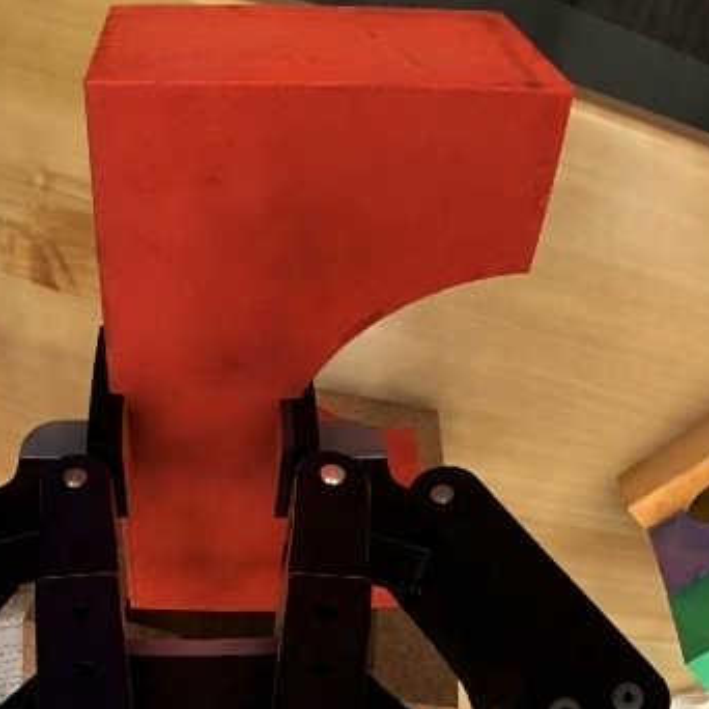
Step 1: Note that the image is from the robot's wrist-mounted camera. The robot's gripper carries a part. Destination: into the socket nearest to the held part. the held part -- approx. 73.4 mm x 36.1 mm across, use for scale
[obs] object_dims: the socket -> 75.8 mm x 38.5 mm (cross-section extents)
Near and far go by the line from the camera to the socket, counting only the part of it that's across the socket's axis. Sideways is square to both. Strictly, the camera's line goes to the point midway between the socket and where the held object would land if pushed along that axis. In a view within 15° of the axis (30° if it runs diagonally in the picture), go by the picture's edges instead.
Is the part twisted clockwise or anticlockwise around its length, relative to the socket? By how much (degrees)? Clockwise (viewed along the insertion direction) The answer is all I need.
Anticlockwise, 10°

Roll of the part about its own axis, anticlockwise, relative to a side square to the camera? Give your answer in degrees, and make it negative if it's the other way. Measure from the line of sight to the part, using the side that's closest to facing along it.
+9

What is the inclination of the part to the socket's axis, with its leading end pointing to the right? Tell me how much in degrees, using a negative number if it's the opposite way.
+5
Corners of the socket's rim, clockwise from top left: (144, 524), (378, 572), (374, 671), (111, 617)
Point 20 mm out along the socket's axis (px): (267, 557)
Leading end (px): (268, 556)
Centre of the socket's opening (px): (253, 597)

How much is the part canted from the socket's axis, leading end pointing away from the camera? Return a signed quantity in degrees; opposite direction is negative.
+10

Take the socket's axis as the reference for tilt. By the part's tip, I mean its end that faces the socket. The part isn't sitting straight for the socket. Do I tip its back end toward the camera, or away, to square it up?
Away
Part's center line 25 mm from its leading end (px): (276, 506)
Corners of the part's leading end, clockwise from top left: (141, 503), (389, 502), (405, 606), (130, 608)
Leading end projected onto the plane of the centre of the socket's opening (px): (253, 597)
